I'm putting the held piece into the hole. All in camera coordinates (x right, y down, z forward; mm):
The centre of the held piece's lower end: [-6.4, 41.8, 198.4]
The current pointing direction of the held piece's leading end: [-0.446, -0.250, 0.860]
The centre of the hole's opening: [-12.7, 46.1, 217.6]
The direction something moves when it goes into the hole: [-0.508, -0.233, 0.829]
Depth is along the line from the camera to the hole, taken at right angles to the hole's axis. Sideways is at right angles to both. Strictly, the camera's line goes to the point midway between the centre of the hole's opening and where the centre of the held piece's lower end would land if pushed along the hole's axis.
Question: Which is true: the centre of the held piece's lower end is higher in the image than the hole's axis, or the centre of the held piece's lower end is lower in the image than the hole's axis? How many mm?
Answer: higher, 3.7 mm
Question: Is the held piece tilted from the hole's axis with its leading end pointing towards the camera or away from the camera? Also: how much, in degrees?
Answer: away, 2°
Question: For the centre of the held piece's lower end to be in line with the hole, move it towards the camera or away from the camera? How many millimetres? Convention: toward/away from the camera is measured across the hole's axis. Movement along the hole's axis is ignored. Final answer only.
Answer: away, 9.3 mm
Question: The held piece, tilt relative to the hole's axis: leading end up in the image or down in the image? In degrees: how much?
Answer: up, 3°
